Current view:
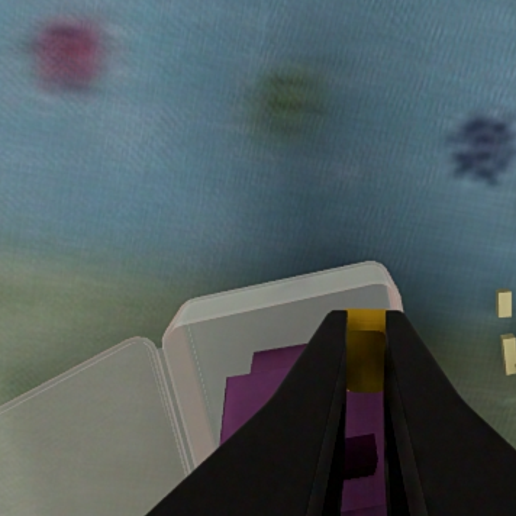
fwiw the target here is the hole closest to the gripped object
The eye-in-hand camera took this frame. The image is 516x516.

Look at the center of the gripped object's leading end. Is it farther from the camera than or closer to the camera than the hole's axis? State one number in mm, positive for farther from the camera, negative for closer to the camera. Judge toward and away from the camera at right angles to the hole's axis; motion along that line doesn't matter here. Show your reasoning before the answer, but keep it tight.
Leading end at (365, 385), hole at (345, 458)
Gap along the axis ≈ 17.5 mm
Pushed straight in, it lands at (373, 447)
Its miss has a component of 5.3 px farther from the camera
Scale that way ≈ 4.43 px/mm
Offset = 5.3 / 4.43 = 1.2 mm
Answer: 1.2

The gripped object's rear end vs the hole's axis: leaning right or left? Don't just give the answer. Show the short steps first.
Leading end at (365, 385)
10 mm back along its center line: (366, 344)
If it were straight, that would be at (360, 345)
The difference has a component of 5.9 px right
At about 5.68 px/mm, that's 5.9 / 5.68 = 1.0 mm
Its rear end leans asin(1.0 / 10) = 6° that way, so its leading end points left
Answer: right

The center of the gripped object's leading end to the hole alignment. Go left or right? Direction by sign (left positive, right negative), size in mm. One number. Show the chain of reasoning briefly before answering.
Leading end at (365, 385), hole at (345, 458)
Gap along the axis ≈ 17.5 mm
Pushed straight in, it lands at (373, 447)
Its miss has a component of 29.7 px right
Scale that way ≈ 5.12 px/mm
Offset = 29.7 / 5.12 = 5.8 mm
Answer: 5.8

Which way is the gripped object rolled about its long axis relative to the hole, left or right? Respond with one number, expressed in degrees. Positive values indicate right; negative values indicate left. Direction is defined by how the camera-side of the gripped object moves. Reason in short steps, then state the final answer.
Across its leading end, its midline runs from (343, 384) to (387, 385)
Matched to the hole, that would run from (343, 387) to (387, 383)
So it's rolled about 8° left
Answer: -8
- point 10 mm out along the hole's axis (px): (339, 424)
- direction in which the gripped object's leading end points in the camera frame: [-0.03, 0.88, 0.48]
